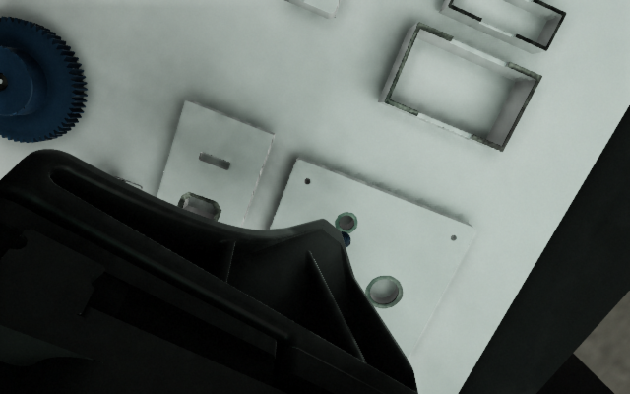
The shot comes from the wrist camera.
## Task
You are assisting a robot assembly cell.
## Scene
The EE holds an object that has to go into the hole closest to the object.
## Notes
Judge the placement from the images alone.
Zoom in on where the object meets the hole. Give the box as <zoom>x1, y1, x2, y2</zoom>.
<zoom>300, 170, 400, 270</zoom>
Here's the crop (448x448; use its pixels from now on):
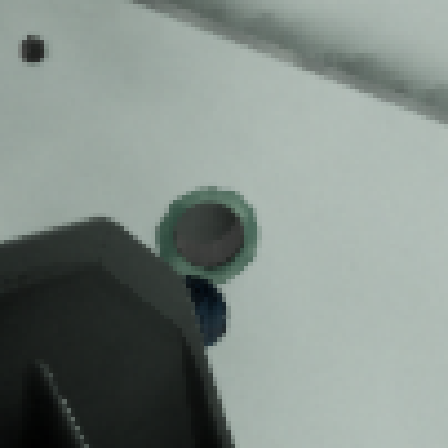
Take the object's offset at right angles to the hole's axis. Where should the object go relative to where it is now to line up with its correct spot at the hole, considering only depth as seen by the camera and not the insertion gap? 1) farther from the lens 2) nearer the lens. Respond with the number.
1
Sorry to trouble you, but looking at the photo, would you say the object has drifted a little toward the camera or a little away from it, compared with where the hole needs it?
toward
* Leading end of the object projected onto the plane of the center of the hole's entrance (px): (176, 219)
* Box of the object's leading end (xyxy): [160, 275, 228, 350]
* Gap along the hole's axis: 32.3 mm
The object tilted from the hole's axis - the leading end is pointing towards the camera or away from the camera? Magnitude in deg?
Hard to tell from this view: probably between 12 degrees away and 62 degrees away. I'd look again from closer, or from another side.
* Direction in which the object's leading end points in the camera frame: [0.50, -0.02, 0.87]
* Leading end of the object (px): (194, 312)
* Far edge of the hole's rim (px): (216, 268)
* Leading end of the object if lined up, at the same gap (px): (232, 331)
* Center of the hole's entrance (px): (209, 235)
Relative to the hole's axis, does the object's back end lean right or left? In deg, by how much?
Hard to tell from this view: somewhere between 50 degrees left and 0 degrees. I'd look again from closer, or from another side.
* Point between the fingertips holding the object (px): (74, 285)
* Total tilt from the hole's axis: 32 degrees
